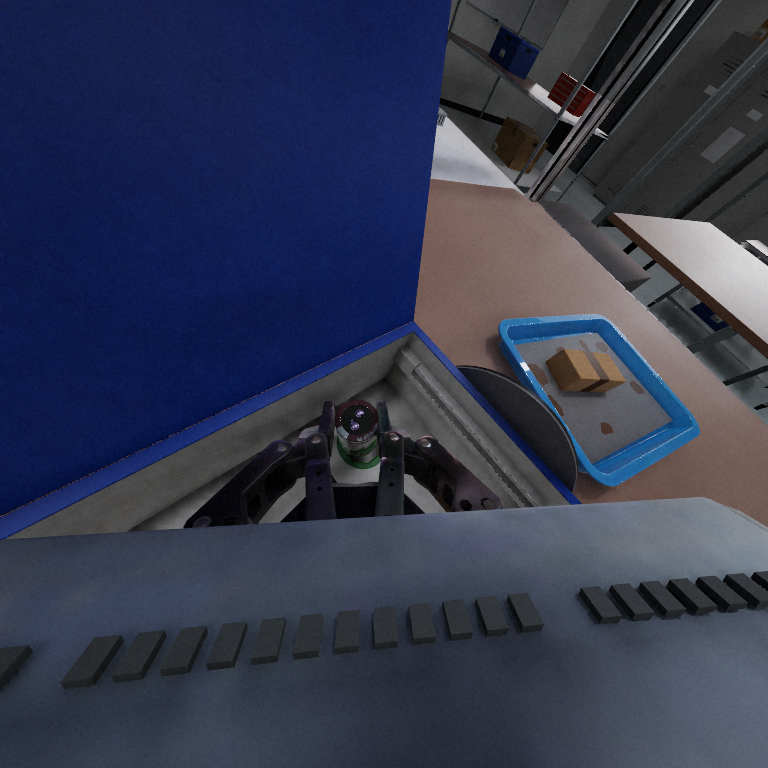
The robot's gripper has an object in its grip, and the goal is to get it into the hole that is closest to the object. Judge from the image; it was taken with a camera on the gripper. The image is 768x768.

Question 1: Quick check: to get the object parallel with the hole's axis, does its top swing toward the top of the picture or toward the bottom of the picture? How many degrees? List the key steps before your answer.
Lower end at [358, 439]
50 mm back along its center line: [356, 417]
If it were straight, that would be at [376, 415]
The difference has a component of 3.7 px toward the bottom of the picture
At about 1.36 px/mm, that's 3.7 / 1.36 = 2.7 mm
Its top leans asin(2.7 / 50) = 3° that way, so its lower end points toward the top of the picture
=> 3° up

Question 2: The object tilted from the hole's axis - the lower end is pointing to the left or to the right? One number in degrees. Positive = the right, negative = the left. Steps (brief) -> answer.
Lower end at [358, 439]
50 mm back along its center line: [356, 417]
If it were straight, that would be at [376, 415]
The difference has a component of 19.0 px to the left
At about 1.44 px/mm, that's 19.0 / 1.44 = 13.2 mm
Its top leans asin(13.2 / 50) = 15° that way, so its lower end points to the right
=> 15
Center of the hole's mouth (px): [362, 442]
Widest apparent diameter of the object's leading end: 37 px
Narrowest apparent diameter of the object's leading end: 35 px
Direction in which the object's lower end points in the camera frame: [-0.06, 0.47, 0.88]
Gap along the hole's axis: 6.2 mm
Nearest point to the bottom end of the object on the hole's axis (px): [364, 440]
